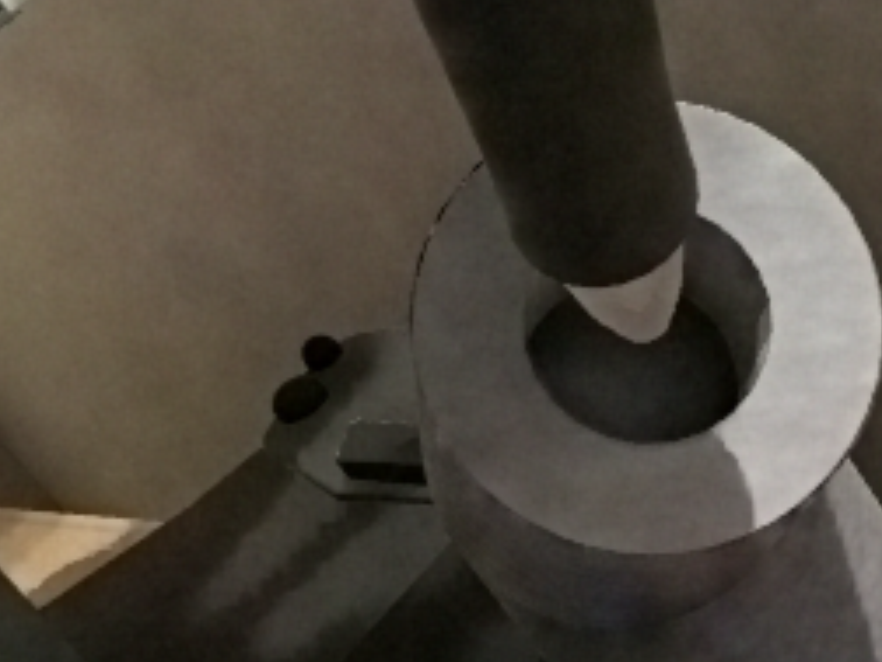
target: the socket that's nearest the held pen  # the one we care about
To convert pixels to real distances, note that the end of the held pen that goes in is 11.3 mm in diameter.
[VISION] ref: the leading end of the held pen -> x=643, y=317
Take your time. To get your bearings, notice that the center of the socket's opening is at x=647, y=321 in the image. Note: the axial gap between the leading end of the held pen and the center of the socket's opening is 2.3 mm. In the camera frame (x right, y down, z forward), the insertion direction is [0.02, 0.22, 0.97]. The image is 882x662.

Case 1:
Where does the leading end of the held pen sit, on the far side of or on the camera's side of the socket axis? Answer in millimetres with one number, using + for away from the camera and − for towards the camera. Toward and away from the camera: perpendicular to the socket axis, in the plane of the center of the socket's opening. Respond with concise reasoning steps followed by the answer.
Leading end at x=643, y=317, socket at x=647, y=321
Gap along the axis ≈ 2.3 mm
Pushed straight in, it lands at x=640, y=326
Its miss has a component of 5.9 px towards the camera
Scale that way ≈ 14.51 px/mm
Offset = 5.9 / 14.51 = 0.4 mm
Answer: -0.4
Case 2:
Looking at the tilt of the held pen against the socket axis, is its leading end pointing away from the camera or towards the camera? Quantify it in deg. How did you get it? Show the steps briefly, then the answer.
Leading end at x=643, y=317
30 mm back along its center line: x=564, y=100
If it were straight, that would be at x=686, y=170
The difference has a component of 39.9 px away from the camera
At about 18.03 px/mm, that's 39.9 / 18.03 = 2.2 mm
Its rear end leans asin(2.2 / 30) = 4° that way, so its leading end points towards the camera
Answer: Towards, 4°
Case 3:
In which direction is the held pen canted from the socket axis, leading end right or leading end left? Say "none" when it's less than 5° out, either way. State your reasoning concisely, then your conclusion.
Leading end at x=643, y=317
30 mm back along its center line: x=564, y=100
If it were straight, that would be at x=686, y=170
The difference has a component of 137.5 px left
At about 18.99 px/mm, that's 137.5 / 18.99 = 7.2 mm
Its rear end leans asin(7.2 / 30) = 14° that way, so its leading end points right
Answer: Right
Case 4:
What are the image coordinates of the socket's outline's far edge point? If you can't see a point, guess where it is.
x=681, y=207
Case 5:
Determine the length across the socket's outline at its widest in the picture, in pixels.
251 px
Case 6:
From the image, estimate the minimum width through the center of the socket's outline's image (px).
240 px
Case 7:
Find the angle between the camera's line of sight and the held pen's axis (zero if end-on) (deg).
24°
